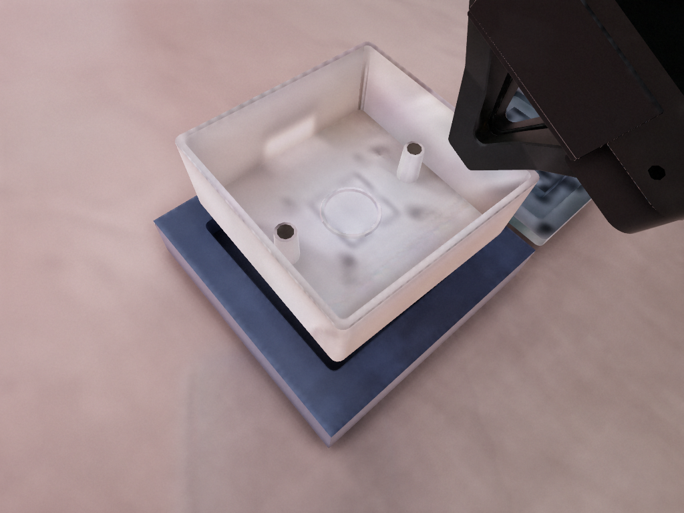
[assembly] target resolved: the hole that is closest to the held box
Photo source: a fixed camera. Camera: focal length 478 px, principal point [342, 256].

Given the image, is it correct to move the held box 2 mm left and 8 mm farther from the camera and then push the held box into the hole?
Yes. It's already straight, so go ahead.

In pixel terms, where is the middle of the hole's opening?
[342, 236]

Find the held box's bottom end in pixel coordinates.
[350, 215]

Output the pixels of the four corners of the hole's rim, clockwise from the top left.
[202, 224], [350, 134], [480, 247], [333, 373]

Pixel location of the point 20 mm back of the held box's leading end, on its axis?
[354, 182]

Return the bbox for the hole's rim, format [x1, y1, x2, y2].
[202, 134, 480, 373]

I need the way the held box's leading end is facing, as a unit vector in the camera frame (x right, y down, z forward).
[-0.05, 0.50, 0.87]

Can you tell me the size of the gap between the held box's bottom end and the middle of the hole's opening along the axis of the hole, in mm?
28

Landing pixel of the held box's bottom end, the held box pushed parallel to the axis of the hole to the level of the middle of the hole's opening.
[345, 252]

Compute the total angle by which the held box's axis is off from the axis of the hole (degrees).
0
